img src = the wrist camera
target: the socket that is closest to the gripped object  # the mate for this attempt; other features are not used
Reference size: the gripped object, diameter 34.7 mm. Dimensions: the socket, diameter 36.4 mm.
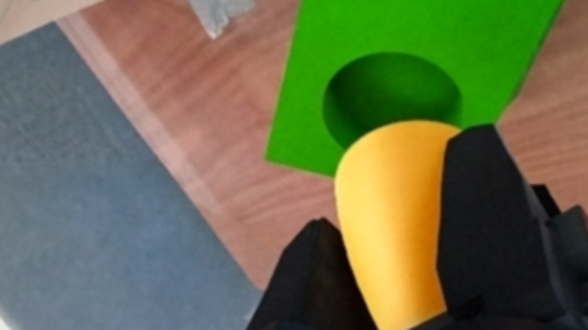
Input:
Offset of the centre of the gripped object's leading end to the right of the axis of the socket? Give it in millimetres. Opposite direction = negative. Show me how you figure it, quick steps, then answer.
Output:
Leading end at (414, 179), socket at (393, 113)
Gap along the axis ≈ 27.6 mm
Pushed straight in, it lands at (416, 105)
Its miss has a component of 22.8 px right
Scale that way ≈ 3.94 px/mm
Offset = 22.8 / 3.94 = 5.8 mm
So: 5.8
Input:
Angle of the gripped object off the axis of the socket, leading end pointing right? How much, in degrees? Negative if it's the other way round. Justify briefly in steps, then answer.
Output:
Leading end at (414, 179)
30 mm back along its center line: (426, 289)
If it were straight, that would be at (410, 288)
The difference has a component of 16.0 px right
At about 5.34 px/mm, that's 16.0 / 5.34 = 3.0 mm
Its tail end leans asin(3.0 / 30) = 6° that way, so its leading end points left
So: -6
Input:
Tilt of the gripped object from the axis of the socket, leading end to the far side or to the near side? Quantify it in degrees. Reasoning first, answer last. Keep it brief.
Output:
If it were straight, the gripped object would be seen about 43° from end-on
It's seen about 44° from end-on
Its tail end leans 44 - 43 = 1° to the far side, so its leading end points to the near side
So: Near side, 1°
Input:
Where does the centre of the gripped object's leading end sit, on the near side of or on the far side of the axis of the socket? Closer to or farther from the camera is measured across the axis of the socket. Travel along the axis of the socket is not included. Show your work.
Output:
Leading end at (414, 179), socket at (393, 113)
Gap along the axis ≈ 27.6 mm
Pushed straight in, it lands at (416, 105)
Its miss has a component of 8.6 px to the near side
Scale that way ≈ 3.17 px/mm
Offset = 8.6 / 3.17 = 2.7 mm
So: Near side
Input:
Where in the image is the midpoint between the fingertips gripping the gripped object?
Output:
(410, 207)
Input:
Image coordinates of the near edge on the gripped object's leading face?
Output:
(418, 117)
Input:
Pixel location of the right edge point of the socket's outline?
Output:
(464, 116)
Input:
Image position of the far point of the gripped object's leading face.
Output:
(410, 232)
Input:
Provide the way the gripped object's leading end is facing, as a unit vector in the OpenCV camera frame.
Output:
[-0.06, -0.67, 0.74]
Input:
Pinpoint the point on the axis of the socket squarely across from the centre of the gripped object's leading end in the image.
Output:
(387, 187)
